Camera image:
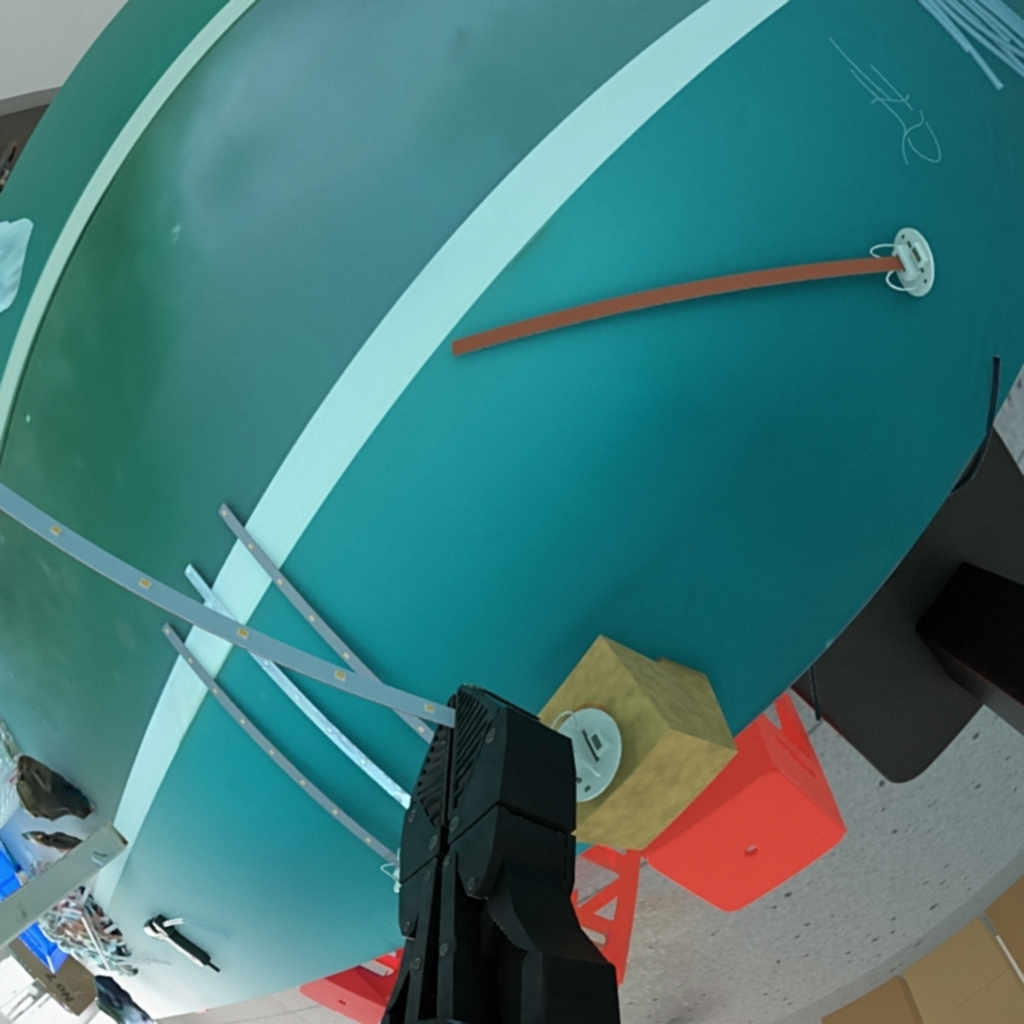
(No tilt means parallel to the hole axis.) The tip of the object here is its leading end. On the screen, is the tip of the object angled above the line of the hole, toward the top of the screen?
Yes

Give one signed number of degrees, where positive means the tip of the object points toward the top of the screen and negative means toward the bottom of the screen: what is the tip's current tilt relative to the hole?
2

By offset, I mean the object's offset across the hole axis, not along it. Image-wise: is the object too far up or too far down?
Too far down

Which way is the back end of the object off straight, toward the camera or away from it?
Toward the camera, by 5°.

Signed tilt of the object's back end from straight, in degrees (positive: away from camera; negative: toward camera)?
-5°

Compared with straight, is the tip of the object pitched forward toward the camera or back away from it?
The tip is pitched back away from the camera.

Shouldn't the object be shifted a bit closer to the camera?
No

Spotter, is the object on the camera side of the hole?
Yes

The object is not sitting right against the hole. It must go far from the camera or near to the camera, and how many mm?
Far from the camera, by 19.4 mm.
